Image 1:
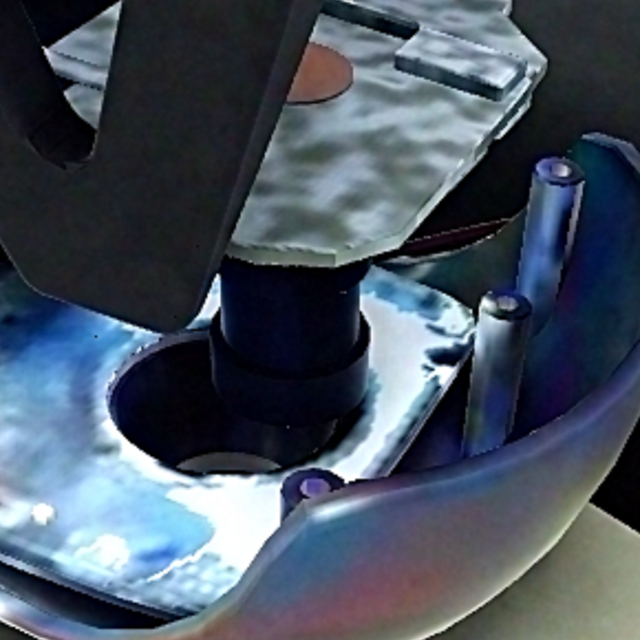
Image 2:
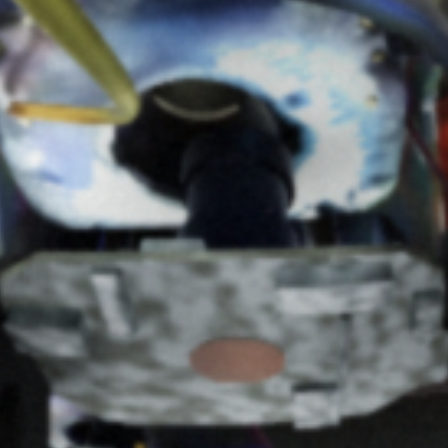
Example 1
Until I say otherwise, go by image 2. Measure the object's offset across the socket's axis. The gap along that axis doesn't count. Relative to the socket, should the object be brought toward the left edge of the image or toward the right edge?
It should be brought toward the left edge.

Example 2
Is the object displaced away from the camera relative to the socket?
Yes
